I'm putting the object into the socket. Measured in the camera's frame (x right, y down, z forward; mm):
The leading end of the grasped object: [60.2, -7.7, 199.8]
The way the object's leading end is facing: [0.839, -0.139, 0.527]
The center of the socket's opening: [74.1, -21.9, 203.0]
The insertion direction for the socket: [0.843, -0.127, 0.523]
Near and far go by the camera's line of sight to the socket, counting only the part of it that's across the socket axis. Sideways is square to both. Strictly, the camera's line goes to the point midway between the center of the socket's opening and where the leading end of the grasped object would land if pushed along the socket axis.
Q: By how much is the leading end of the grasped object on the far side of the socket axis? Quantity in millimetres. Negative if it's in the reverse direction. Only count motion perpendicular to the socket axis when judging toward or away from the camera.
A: 5.2
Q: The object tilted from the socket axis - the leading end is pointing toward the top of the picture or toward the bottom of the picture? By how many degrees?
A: Up, 0.7°
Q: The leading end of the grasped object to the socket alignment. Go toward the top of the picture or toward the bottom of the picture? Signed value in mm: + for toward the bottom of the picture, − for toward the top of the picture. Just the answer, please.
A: -12.2
